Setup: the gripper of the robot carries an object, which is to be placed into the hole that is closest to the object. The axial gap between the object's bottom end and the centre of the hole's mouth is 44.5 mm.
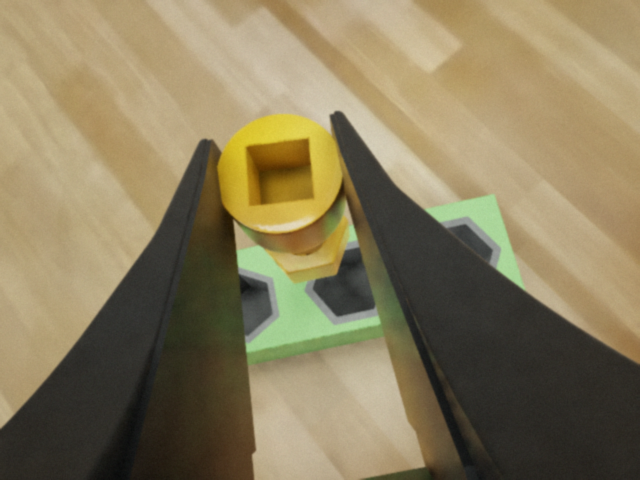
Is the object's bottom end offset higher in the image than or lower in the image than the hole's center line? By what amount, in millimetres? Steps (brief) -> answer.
Lower end at (308, 244), hole at (348, 281)
Gap along the axis ≈ 44.5 mm
Pushed straight in, it lands at (320, 274)
Its miss has a component of 7.5 px toward the top of the picture
Scale that way ≈ 2.34 px/mm
Offset = 7.5 / 2.34 = 3.2 mm
Answer: 3.2 mm higher
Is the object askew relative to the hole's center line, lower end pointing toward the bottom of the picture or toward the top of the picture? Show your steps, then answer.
Lower end at (308, 244)
50 mm back along its center line: (288, 195)
If it were straight, that would be at (286, 187)
The difference has a component of 7.6 px toward the bottom of the picture
At about 3.68 px/mm, that's 7.6 / 3.68 = 2.1 mm
Its top leans asin(2.1 / 50) = 2° that way, so its lower end points toward the top of the picture
Answer: up
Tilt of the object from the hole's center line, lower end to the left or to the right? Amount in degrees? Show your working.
Lower end at (308, 244)
50 mm back along its center line: (288, 195)
If it were straight, that would be at (286, 187)
The difference has a component of 2.6 px to the right
At about 3.93 px/mm, that's 2.6 / 3.93 = 0.7 mm
Its top leans asin(0.7 / 50) = 1° that way, so its lower end points to the left
Answer: 1° left
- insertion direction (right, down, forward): [0.09, 0.29, 0.95]
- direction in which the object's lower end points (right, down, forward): [0.08, 0.25, 0.96]
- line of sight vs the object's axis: 15°
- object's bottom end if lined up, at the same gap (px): (343, 252)
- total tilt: 2°
